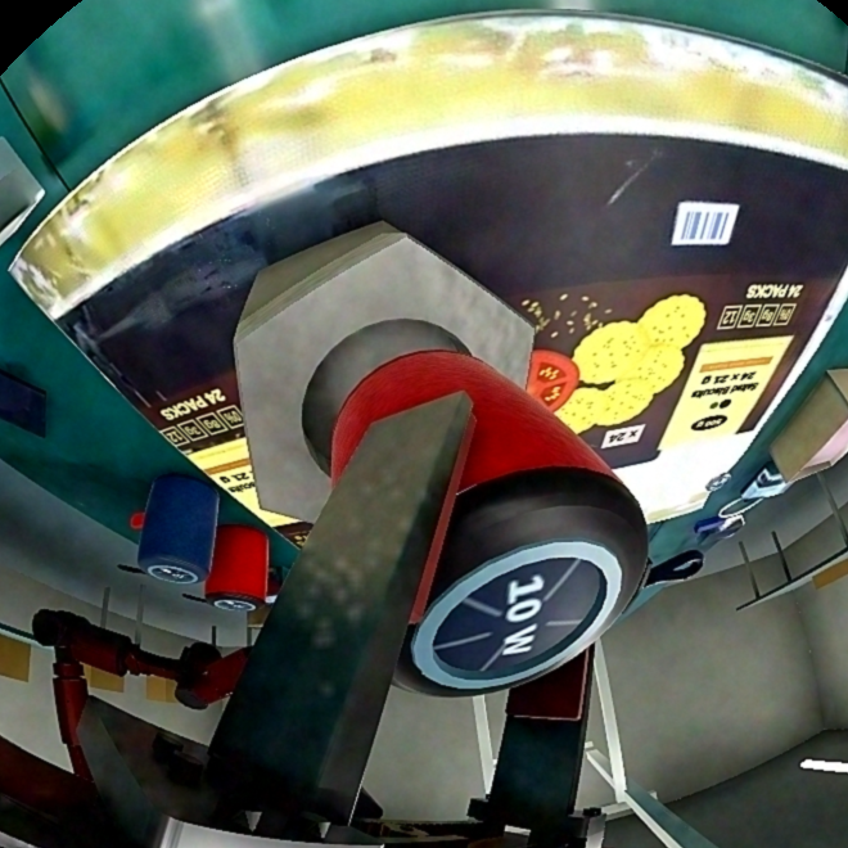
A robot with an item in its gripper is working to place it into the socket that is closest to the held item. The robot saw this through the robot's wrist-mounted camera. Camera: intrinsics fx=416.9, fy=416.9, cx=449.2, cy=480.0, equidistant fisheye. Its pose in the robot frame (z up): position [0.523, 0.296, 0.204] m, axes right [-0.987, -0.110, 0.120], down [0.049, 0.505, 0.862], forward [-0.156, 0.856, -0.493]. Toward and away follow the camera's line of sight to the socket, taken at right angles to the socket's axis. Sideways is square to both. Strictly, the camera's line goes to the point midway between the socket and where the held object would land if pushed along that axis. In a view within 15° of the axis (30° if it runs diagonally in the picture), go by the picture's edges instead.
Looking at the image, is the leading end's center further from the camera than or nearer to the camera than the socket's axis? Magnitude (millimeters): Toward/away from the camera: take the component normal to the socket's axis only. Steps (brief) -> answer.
Leading end at [429, 442], socket at [398, 413]
Gap along the axis ≈ 18.0 mm
Pushed straight in, it lands at [413, 423]
Its miss has a component of 16.9 px further from the camera
Scale that way ≈ 2.07 px/mm
Offset = 16.9 / 2.07 = 8.2 mm
Answer: Further, 8.2 mm
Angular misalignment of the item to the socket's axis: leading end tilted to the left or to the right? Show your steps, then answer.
Leading end at [429, 442]
50 mm back along its center line: [470, 522]
If it were straight, that would be at [492, 519]
The difference has a component of 18.4 px to the left
At about 3.44 px/mm, that's 18.4 / 3.44 = 5.3 mm
Its rear end leans asin(5.3 / 50) = 6° that way, so its leading end points to the right
Answer: Right
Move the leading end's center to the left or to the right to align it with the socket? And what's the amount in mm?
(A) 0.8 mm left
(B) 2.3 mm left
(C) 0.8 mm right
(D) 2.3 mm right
B
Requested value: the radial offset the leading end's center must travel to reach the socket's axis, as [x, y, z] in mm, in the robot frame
[6.3, -5.7, -0.9]
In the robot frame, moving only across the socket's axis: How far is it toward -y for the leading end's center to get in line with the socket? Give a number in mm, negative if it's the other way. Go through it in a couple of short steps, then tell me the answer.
Move to the right ≈ -2.3 mm, along [-0.80, -0.41, -0.44]
Move further from the camera ≈ -8.2 mm, along [-0.54, 0.81, 0.23]
y: -2.3 × -0.41 + -8.2 × 0.81 = -5.7 mm
Answer: 5.7
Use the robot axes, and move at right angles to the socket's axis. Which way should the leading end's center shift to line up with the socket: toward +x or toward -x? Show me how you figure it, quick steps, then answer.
Move to the right ≈ -2.3 mm, along [-0.80, -0.41, -0.44]
Move further from the camera ≈ -8.2 mm, along [-0.54, 0.81, 0.23]
x: -2.3 × -0.8 + -8.2 × -0.54 = 6.3 mm
Answer: +x
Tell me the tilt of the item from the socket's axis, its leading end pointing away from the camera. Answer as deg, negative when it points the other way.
5
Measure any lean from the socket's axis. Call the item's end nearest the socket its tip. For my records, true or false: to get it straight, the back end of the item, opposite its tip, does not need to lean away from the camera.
False
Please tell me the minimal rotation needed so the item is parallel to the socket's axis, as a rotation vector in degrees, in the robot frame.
[-1, -7, -4]
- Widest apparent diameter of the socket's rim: 190 px
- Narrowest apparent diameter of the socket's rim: 164 px
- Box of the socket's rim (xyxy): [302, 319, 484, 493]
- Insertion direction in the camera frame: [-0.41, -0.52, 0.75]
